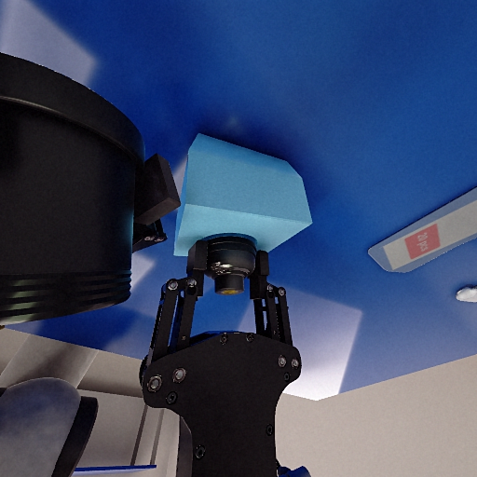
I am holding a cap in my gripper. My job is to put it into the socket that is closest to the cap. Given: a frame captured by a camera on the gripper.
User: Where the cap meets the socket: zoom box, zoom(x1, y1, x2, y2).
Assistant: zoom(170, 230, 280, 340)
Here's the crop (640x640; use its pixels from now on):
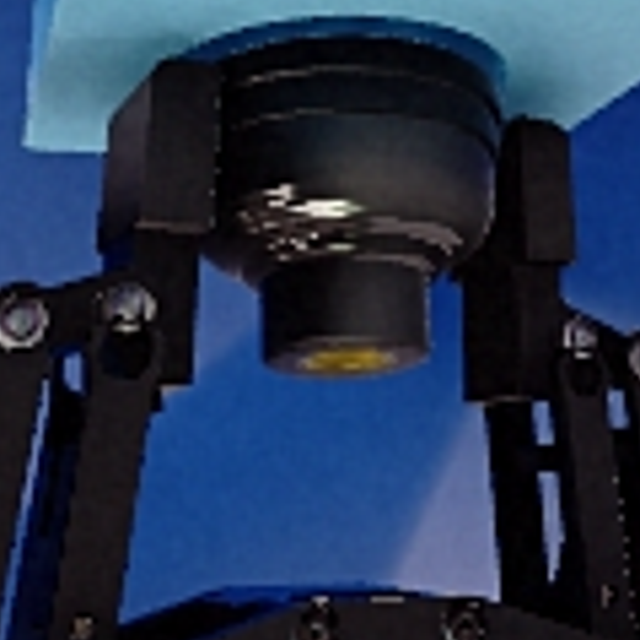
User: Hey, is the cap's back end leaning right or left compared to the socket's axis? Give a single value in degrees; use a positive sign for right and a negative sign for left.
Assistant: 0
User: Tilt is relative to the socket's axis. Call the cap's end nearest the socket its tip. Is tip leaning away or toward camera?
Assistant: away
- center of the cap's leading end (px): x=337, y=109
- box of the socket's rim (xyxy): [159, 15, 508, 144]
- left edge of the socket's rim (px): x=160, y=96
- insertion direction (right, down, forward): [-0.06, -0.92, 0.39]
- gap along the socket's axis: 1.7 mm
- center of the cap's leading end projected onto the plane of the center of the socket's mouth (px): x=337, y=97
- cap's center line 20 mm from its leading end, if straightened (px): x=343, y=268
